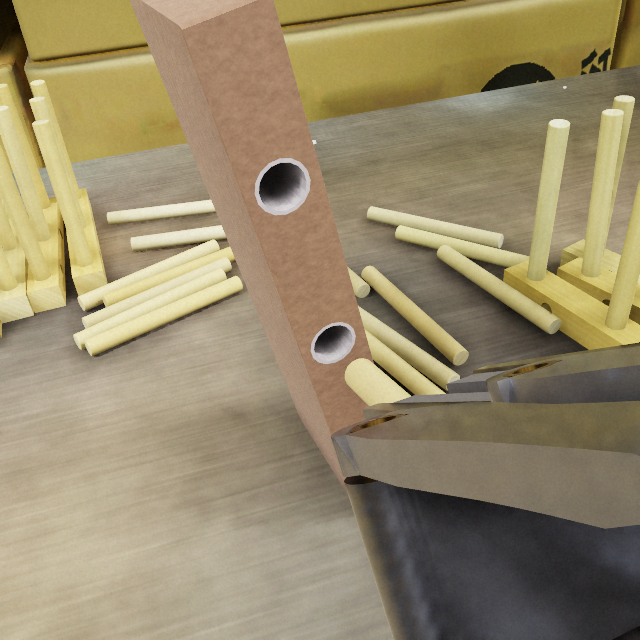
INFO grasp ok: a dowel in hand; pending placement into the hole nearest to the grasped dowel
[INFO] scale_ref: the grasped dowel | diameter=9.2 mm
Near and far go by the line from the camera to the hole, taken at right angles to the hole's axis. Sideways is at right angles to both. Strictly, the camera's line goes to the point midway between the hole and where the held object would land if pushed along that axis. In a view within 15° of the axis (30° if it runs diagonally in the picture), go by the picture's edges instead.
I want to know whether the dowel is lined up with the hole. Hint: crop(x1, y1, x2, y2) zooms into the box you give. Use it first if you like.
crop(300, 300, 440, 440)
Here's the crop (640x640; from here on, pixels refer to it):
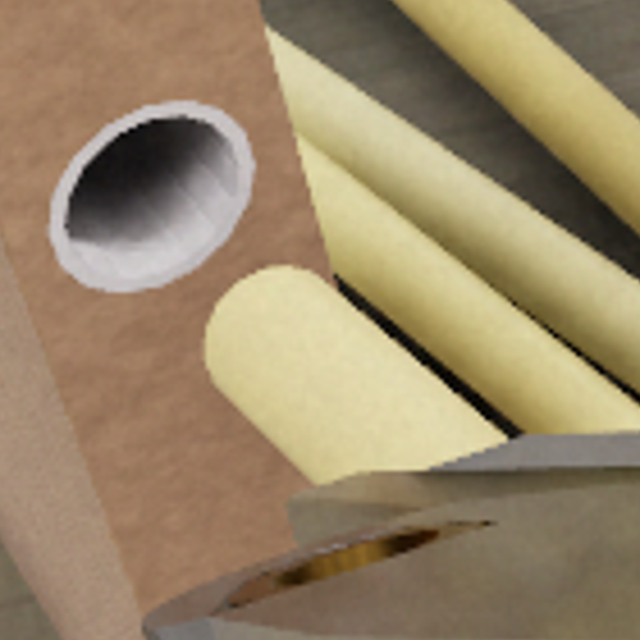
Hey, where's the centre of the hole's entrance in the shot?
(152, 198)
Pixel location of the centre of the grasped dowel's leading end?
(270, 334)
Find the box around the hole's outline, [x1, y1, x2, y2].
[65, 115, 238, 279]
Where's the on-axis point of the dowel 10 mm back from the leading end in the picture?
(338, 397)
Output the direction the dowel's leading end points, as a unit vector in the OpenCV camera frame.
[-0.35, -0.30, 0.89]
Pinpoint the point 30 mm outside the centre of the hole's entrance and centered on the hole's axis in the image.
(369, 471)
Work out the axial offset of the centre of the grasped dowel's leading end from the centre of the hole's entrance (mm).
16
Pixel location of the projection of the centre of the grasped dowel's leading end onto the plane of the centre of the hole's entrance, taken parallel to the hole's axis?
(159, 194)
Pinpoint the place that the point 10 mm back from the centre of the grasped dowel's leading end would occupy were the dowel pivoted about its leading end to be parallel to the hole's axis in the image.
(346, 429)
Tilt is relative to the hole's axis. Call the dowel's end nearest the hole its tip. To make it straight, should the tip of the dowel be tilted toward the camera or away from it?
The tip should be tilted 13° toward the camera.
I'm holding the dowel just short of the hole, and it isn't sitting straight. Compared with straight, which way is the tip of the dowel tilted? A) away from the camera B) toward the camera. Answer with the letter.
A
